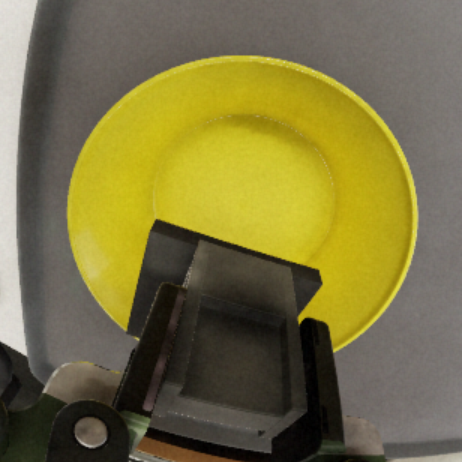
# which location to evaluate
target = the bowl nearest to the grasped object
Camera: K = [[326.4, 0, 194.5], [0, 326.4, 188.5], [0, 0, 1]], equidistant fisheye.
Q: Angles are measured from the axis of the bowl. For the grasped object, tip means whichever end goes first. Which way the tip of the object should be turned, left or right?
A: It should be turned to the right.
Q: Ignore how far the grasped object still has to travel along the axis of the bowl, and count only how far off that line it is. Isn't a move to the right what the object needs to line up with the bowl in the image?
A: Yes
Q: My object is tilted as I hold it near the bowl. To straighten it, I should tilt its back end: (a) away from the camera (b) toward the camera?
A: b
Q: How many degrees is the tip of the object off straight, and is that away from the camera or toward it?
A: 4°, toward the camera
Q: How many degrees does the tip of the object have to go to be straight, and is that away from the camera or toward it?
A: 4°, away from the camera
